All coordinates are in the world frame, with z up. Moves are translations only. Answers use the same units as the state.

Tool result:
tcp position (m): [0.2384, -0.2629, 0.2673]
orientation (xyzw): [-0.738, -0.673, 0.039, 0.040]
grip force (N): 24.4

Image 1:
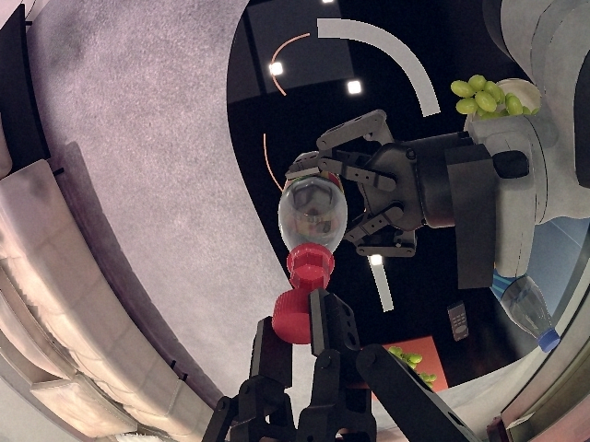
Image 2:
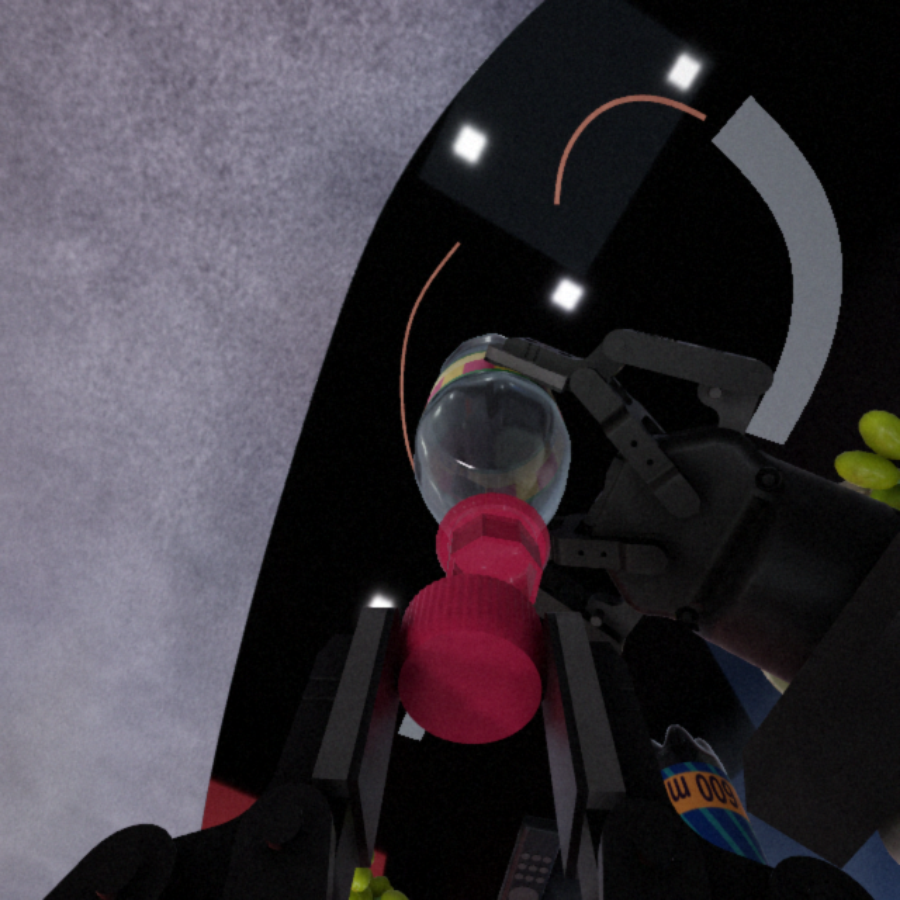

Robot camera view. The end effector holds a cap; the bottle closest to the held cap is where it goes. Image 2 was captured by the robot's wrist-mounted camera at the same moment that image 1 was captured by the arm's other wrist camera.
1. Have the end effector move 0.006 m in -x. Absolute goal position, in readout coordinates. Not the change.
[0.2324, -0.2629, 0.2673]

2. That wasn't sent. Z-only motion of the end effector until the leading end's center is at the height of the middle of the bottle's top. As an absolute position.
[0.2384, -0.2629, 0.2463]
